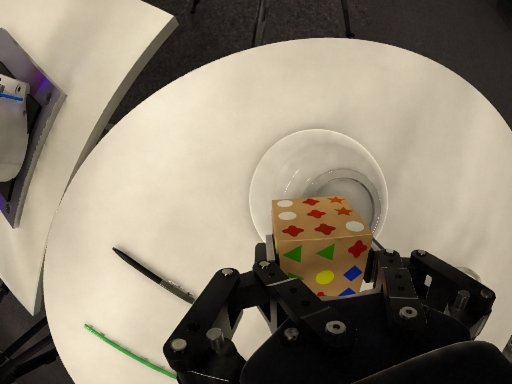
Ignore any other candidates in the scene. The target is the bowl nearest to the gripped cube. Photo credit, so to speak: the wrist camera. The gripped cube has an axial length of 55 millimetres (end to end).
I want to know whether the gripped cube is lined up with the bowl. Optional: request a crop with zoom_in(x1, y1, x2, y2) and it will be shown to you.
zoom_in(170, 90, 390, 310)
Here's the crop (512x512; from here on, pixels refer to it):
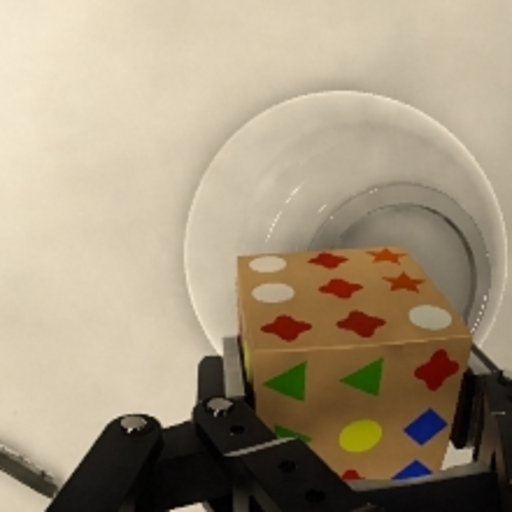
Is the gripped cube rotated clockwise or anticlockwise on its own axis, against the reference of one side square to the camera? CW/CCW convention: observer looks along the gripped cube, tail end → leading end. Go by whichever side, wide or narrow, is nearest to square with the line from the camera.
clockwise
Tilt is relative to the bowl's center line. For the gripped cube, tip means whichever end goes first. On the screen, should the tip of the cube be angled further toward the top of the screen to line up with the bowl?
No
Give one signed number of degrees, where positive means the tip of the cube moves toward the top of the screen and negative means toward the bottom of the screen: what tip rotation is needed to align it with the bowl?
-15
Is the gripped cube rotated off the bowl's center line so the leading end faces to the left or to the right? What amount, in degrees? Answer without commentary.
right, 1°
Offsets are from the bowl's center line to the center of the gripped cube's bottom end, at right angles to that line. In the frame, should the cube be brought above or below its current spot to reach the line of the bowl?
Above
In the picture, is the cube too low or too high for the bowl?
It's too low in the picture.
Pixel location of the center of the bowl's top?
[399, 287]
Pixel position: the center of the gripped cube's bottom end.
[319, 324]
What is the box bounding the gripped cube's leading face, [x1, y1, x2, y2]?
[235, 243, 403, 394]
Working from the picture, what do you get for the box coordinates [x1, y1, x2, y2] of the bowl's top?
[319, 205, 470, 365]
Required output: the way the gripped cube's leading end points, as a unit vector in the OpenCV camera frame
[0.00, -0.38, 0.93]
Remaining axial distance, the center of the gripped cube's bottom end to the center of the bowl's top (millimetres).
10.4 mm
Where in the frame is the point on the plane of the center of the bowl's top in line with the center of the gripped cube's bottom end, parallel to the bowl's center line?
[312, 315]
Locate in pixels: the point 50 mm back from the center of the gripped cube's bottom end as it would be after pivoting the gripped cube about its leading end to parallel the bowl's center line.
[362, 380]
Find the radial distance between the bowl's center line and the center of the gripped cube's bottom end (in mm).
32.8 mm
